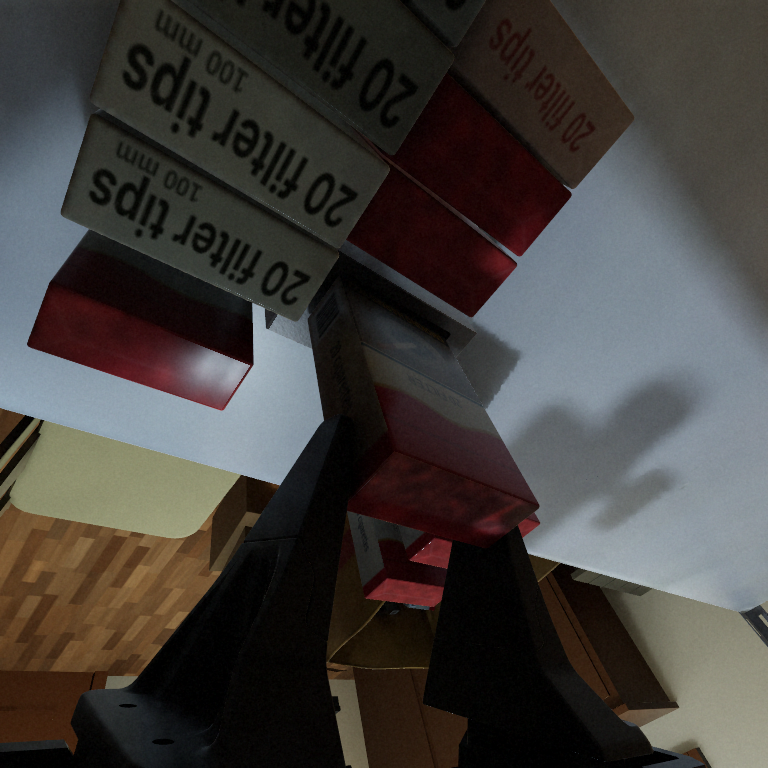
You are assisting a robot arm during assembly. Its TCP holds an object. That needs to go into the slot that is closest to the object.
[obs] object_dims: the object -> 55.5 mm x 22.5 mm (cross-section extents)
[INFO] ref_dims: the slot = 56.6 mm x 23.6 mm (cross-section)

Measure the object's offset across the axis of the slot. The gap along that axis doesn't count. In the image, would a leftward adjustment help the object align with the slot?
No
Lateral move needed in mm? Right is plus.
3 mm
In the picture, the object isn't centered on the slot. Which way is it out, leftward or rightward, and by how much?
Leftward, 3 mm
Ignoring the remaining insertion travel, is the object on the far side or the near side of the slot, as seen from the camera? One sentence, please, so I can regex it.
It is on the near side.
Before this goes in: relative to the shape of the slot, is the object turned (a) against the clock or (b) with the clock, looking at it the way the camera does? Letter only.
b
